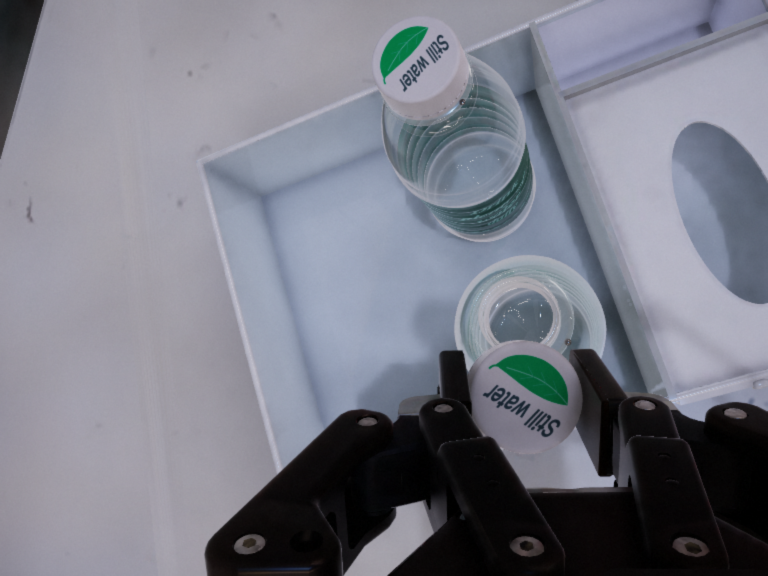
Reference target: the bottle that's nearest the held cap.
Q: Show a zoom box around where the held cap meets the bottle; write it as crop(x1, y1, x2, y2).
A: crop(250, 136, 690, 576)
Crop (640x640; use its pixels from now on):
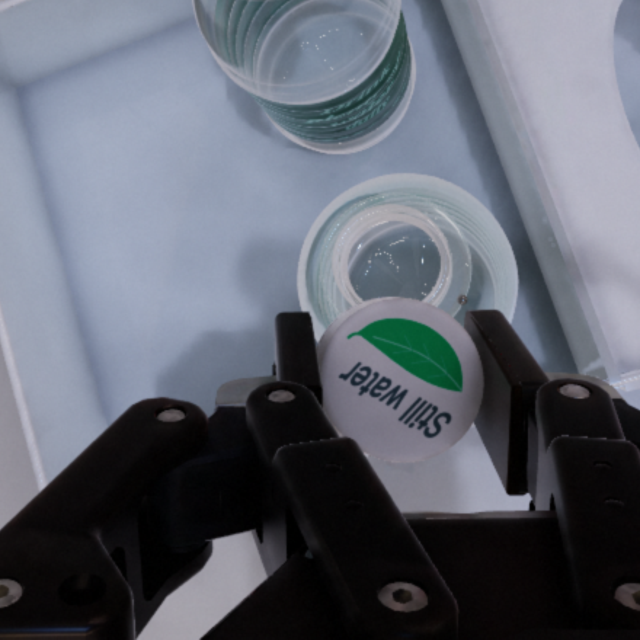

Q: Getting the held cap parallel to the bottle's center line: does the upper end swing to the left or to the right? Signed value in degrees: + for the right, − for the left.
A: -12

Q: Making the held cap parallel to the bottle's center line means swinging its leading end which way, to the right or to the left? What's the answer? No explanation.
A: Right

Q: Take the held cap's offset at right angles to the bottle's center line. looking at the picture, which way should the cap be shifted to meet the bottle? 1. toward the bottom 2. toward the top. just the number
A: 2

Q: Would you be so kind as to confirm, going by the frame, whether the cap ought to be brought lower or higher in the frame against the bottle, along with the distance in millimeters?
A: Higher, 24.5 mm
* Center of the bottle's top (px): [389, 261]
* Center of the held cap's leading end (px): [390, 376]
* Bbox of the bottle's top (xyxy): [331, 203, 449, 319]
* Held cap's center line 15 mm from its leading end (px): [402, 379]
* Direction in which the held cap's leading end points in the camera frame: [0.04, 0.11, 0.99]

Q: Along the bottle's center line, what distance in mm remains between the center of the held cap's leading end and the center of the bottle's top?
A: Can't tell exactly from nearly end-on: probably 0 to 22 mm. A side view would settle it.
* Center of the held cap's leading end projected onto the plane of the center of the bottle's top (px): [392, 375]
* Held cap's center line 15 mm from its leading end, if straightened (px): [385, 378]
